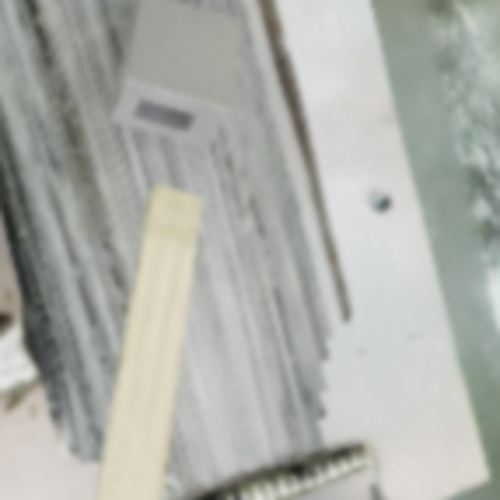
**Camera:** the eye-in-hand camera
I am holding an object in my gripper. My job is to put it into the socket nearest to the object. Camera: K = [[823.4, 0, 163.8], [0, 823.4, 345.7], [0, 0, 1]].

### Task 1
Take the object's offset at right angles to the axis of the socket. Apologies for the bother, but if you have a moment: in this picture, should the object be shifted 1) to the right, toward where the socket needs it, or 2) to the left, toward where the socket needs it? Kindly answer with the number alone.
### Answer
2

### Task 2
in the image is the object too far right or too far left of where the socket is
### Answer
too far right

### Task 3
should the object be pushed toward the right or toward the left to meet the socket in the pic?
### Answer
toward the left

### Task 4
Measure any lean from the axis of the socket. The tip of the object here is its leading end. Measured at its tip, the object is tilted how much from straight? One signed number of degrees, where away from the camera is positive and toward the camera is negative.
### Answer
+12°

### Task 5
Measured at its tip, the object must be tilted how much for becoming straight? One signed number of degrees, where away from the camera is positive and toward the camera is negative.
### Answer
-12°

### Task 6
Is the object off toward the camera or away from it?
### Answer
toward

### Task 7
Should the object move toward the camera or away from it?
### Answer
away
